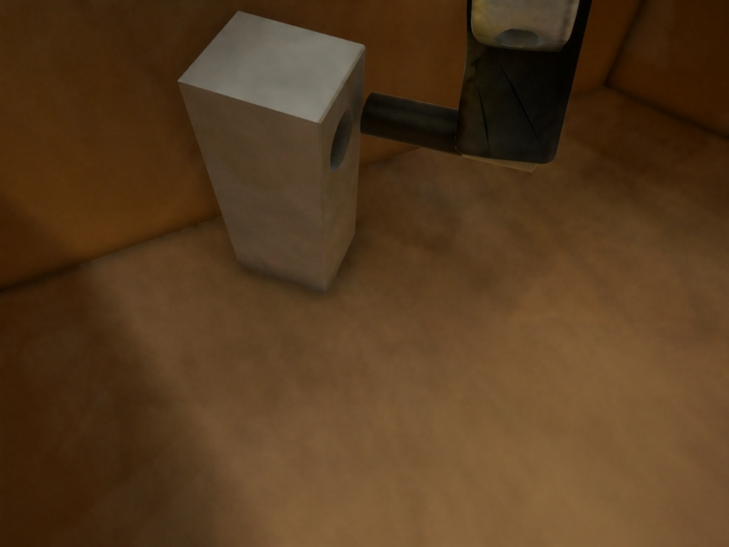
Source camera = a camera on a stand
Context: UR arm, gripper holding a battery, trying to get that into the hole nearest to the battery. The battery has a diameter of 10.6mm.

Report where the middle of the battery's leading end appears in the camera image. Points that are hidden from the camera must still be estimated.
[365, 112]
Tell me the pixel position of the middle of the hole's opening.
[342, 140]
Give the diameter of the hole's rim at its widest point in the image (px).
66 px
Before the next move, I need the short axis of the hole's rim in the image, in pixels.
16 px
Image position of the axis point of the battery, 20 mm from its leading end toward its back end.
[444, 130]
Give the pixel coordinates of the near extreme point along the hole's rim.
[333, 138]
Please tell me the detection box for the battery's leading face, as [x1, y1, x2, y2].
[358, 90, 372, 134]
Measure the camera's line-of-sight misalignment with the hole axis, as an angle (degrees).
75°
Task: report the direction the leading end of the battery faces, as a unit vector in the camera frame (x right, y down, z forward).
[-0.94, -0.27, 0.19]
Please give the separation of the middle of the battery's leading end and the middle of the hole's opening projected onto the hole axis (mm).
2.4 mm
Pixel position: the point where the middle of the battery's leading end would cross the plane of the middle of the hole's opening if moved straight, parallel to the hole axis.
[356, 110]
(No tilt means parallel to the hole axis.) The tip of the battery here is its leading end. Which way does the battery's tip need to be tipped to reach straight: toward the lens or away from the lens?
Toward the lens, by 3°.
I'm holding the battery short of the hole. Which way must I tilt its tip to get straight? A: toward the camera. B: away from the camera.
A
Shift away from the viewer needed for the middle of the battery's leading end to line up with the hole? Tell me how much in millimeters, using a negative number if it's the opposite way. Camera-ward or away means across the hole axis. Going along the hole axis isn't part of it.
-6.5
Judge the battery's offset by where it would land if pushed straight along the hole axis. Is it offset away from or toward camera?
Away
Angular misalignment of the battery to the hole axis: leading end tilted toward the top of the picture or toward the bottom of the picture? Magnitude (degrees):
Down, 3°
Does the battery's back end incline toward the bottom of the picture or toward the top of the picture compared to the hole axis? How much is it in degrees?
Up, 3°
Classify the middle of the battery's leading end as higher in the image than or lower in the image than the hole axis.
Higher
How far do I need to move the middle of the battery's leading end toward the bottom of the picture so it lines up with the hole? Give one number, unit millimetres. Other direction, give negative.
+7.7
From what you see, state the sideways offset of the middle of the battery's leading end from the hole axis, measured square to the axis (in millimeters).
10.1 mm
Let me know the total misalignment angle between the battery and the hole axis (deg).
4°
